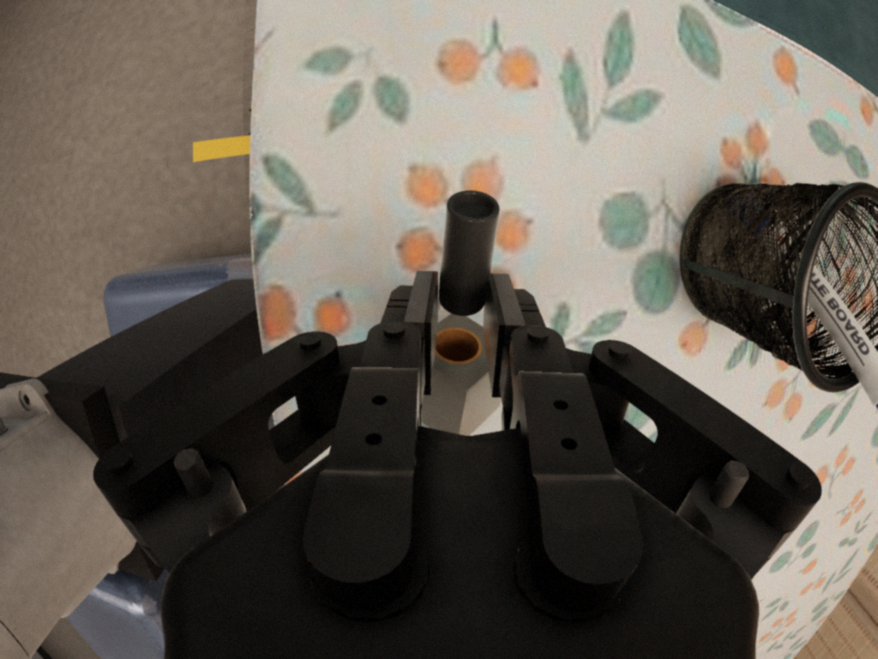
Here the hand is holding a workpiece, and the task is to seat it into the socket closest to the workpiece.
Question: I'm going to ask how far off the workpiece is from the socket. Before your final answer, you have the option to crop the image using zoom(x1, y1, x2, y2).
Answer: zoom(350, 100, 680, 430)
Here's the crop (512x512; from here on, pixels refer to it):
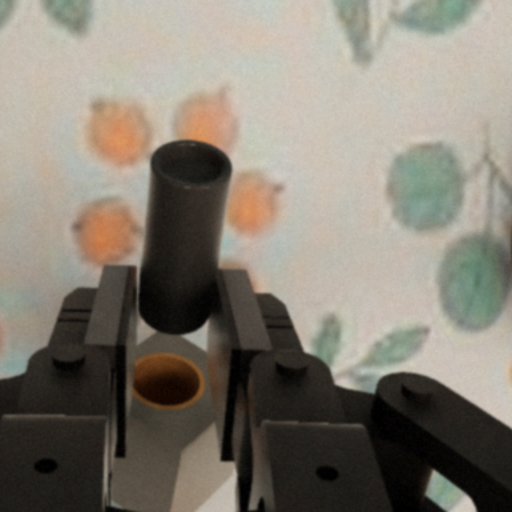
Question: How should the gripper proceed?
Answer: Tilt the workpiece's rear end 10 degrees to the far side, pivoting on its leading end. Move the workpiece 2.0 mm to the far side. Then slide it straight in.
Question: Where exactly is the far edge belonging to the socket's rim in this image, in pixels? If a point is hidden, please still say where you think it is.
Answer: (168, 356)
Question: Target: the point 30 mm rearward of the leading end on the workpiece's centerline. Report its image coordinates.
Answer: (187, 194)
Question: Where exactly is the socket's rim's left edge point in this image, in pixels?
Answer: (131, 375)
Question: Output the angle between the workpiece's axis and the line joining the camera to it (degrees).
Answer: 42 degrees
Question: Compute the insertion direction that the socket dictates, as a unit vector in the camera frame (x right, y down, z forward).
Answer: [-0.07, 0.73, 0.68]
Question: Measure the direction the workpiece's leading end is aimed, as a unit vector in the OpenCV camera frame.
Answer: [-0.04, 0.60, 0.80]
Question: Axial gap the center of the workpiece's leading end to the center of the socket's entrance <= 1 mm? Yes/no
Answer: No
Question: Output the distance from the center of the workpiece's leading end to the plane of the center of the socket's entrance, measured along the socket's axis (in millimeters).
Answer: 23.4 mm
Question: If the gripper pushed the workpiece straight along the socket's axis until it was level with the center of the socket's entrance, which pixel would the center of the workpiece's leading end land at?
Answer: (163, 385)
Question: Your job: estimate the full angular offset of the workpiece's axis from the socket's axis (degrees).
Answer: 10 degrees
